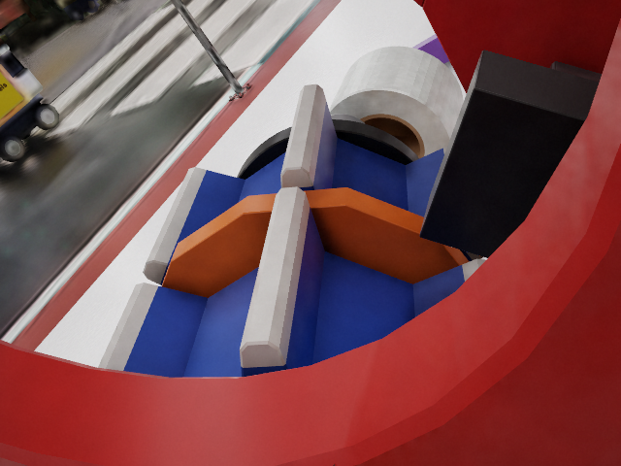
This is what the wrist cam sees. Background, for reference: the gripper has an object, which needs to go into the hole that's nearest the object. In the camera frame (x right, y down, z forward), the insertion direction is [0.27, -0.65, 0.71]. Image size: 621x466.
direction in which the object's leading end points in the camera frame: [0.08, -0.55, 0.83]
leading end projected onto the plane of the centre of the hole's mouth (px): (344, 133)
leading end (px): (341, 140)
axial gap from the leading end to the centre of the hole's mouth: 4 mm

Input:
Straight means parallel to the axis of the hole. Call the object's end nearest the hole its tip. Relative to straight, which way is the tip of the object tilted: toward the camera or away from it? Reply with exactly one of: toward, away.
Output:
away
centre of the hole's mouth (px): (384, 148)
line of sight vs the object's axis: 26°

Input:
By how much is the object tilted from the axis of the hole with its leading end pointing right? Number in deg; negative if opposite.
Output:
-8
